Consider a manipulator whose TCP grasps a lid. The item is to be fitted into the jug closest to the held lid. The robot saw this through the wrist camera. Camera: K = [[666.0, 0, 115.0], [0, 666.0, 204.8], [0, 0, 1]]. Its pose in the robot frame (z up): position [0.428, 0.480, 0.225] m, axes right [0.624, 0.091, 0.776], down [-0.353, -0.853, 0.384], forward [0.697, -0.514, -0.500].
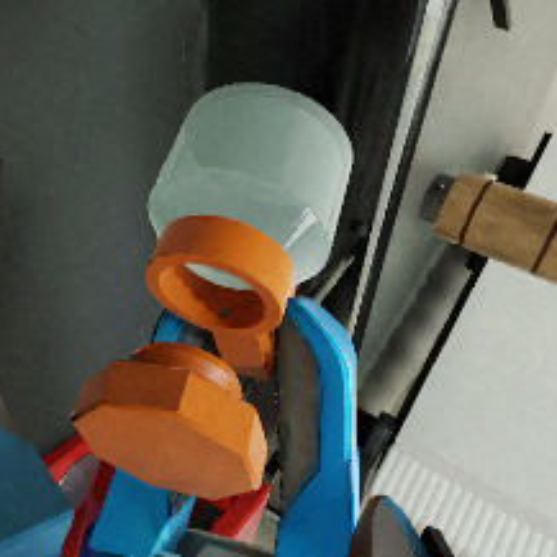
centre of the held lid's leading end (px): (186, 371)
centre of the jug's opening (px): (211, 297)
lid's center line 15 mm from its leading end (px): (170, 424)
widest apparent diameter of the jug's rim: 113 px
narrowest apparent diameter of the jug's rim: 54 px
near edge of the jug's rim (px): (220, 270)
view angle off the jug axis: 60.9 degrees
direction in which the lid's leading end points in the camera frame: [0.32, -0.71, 0.62]
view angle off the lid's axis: 62.5 degrees
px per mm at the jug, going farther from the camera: 1.7
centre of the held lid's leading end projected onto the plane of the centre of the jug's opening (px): (213, 295)
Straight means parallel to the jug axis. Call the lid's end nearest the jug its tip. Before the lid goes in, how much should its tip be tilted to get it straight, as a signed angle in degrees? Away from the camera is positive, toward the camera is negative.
-5.0°
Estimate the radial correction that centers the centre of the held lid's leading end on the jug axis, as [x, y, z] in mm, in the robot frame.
[0.5, -1.7, -0.9]
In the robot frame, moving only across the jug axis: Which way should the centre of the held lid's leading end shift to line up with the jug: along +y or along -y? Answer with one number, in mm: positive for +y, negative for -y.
-1.7
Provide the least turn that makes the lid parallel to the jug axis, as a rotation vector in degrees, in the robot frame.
[3, -3, 4]
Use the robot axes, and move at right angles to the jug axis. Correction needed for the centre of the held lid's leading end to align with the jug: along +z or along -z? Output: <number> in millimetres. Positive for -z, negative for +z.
+0.9
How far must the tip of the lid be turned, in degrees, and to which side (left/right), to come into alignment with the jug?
2.9 degrees, right
